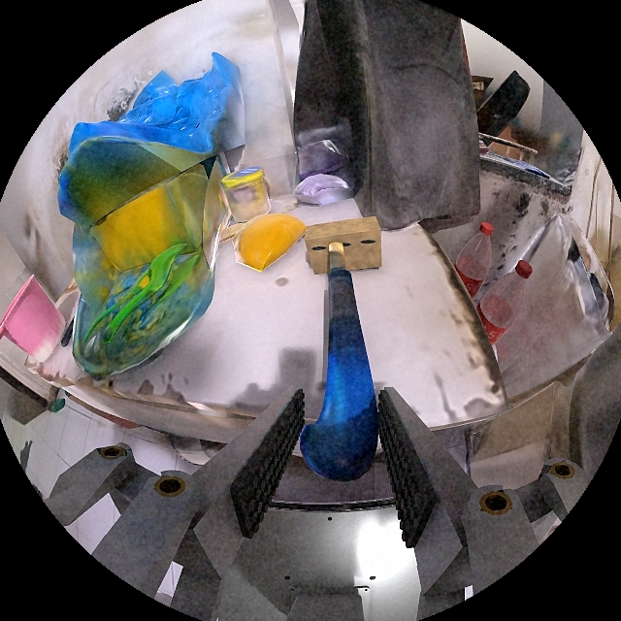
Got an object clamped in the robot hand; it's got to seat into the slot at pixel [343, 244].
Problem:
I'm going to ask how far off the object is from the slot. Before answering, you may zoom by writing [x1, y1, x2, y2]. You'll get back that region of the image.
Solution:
[280, 220, 380, 320]
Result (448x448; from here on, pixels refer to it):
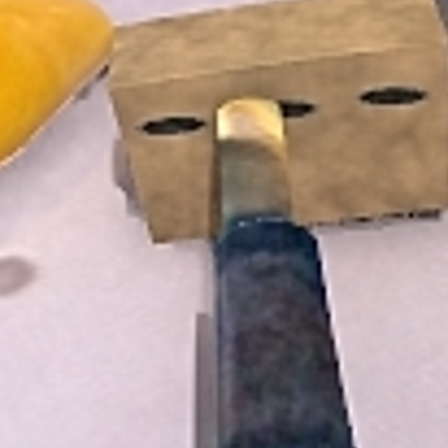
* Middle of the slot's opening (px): x=282, y=110
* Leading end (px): x=248, y=99
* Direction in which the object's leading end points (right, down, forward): [0.04, -0.73, 0.68]
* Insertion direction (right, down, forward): [0.05, -0.77, 0.64]
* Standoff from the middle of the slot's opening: 2.4 mm
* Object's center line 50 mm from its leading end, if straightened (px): x=257, y=255
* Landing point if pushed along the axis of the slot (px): x=247, y=93
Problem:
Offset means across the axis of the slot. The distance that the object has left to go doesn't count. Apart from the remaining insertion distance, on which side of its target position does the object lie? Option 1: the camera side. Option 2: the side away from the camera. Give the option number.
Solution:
1
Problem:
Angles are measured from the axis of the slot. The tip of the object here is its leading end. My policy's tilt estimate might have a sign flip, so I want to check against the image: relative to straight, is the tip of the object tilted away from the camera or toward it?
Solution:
The tip is tilted away from the camera.
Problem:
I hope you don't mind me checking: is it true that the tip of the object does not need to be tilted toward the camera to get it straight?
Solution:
No
